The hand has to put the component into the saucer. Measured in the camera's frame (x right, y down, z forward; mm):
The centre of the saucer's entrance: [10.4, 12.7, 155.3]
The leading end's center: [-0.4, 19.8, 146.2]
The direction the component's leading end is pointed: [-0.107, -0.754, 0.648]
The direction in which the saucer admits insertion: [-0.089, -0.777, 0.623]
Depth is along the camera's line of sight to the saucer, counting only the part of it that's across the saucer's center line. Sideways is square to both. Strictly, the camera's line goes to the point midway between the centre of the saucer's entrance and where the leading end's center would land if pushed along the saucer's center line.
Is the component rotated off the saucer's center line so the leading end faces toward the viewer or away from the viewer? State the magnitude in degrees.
2° away
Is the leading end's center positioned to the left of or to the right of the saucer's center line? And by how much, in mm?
11 mm left
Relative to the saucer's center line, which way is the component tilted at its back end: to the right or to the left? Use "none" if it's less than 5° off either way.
none
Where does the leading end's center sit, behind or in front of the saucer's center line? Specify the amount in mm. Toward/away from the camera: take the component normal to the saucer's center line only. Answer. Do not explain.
4 mm in front
